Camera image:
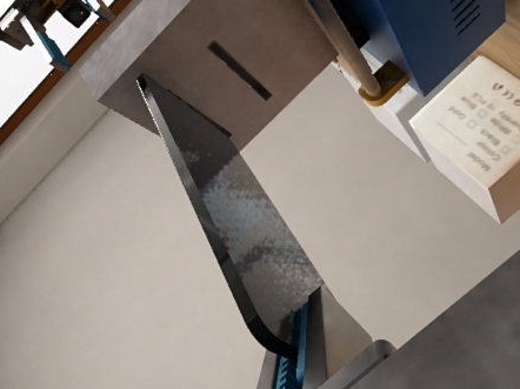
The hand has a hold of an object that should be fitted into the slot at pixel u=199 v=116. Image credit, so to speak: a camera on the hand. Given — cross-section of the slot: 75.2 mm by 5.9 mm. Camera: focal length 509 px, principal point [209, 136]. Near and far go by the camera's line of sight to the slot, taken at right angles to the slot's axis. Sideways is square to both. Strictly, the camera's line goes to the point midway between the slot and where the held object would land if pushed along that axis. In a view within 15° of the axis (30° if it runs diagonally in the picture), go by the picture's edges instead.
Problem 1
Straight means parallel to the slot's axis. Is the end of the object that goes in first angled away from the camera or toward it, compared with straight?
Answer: away

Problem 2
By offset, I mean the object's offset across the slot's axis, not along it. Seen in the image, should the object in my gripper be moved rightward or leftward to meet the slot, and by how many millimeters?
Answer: Rightward, 3.8 mm

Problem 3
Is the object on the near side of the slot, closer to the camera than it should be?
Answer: Yes

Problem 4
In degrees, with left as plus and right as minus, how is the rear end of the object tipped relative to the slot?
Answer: +4°

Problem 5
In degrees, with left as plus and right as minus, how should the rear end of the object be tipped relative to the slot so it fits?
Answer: -4°
